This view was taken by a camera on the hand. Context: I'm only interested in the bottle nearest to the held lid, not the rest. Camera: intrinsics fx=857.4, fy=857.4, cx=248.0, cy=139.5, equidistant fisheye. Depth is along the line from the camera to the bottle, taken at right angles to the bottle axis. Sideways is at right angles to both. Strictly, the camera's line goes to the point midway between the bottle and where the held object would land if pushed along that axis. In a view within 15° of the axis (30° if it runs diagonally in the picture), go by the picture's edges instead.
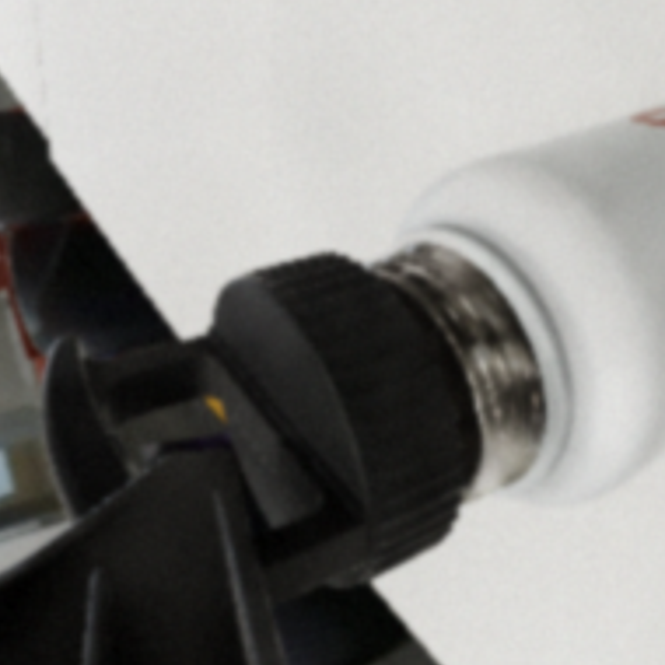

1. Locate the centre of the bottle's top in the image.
(397, 392)
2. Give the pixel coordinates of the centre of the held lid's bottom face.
(367, 404)
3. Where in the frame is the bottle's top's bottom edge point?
(448, 509)
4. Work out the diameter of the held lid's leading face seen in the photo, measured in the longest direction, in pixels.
315 px
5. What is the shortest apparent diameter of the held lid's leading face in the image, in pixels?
140 px
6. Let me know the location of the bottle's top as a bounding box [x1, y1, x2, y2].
[326, 270, 484, 508]
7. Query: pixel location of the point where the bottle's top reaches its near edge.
(465, 361)
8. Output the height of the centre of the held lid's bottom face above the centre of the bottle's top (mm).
10.7 mm
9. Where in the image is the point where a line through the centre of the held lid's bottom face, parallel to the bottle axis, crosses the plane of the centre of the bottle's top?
(406, 386)
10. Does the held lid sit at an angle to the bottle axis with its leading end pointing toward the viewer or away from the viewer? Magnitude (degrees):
Toward, 2°
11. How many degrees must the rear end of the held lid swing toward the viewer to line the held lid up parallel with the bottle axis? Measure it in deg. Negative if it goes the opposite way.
+2
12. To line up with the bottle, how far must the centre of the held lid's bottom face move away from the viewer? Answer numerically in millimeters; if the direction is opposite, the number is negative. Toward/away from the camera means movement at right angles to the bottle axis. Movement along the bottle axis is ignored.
+4.7
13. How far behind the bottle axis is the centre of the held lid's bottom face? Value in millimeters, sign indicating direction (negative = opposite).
-4.7
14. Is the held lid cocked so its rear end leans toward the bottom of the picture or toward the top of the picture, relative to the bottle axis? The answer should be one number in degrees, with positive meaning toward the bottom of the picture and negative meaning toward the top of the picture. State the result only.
-2
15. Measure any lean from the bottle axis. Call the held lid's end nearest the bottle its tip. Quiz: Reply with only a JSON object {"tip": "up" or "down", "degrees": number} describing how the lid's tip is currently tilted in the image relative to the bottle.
{"tip": "down", "degrees": 2}
